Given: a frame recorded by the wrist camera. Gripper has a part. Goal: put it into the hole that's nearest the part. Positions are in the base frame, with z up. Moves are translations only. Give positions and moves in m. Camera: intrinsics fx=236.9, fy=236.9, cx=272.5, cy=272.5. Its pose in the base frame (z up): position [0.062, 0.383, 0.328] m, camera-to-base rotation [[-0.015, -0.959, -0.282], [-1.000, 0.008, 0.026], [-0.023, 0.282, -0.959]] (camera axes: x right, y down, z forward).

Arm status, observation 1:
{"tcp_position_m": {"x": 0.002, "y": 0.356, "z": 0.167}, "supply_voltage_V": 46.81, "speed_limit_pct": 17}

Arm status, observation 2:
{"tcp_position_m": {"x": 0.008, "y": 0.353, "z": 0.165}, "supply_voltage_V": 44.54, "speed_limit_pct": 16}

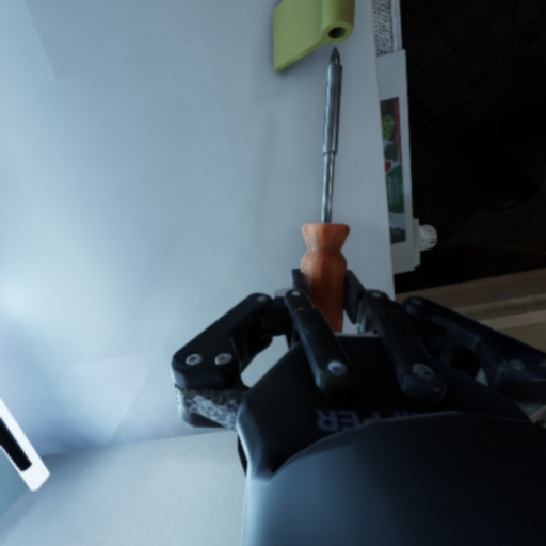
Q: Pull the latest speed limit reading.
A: 16%
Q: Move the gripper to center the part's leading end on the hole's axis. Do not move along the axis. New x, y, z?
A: {"x": 0.008, "y": 0.352, "z": 0.165}
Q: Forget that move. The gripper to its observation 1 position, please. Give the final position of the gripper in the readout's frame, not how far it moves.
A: {"x": 0.002, "y": 0.356, "z": 0.167}
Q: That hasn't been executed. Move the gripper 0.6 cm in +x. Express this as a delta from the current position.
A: {"x": 0.006, "y": 0.000, "z": 0.000}
